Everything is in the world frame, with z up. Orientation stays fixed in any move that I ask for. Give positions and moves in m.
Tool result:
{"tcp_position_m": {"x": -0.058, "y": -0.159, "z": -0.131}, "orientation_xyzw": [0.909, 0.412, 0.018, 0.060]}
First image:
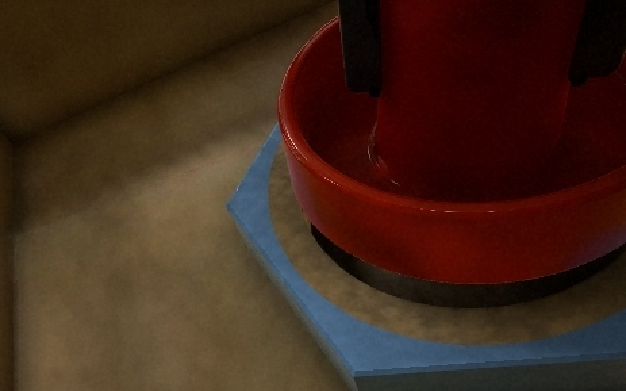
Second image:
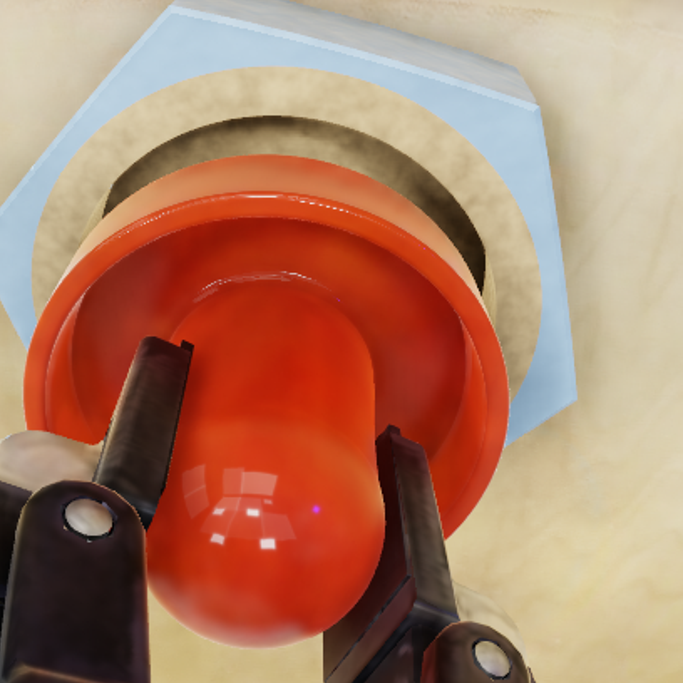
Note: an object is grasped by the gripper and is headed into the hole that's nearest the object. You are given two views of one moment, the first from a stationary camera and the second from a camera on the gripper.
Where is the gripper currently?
{"x": -0.058, "y": -0.159, "z": -0.131}

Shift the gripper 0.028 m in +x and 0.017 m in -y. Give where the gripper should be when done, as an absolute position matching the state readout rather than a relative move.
{"x": -0.030, "y": -0.176, "z": -0.131}

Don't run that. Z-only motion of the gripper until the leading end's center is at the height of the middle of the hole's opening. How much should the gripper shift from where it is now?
{"x": 0.000, "y": 0.000, "z": -0.010}
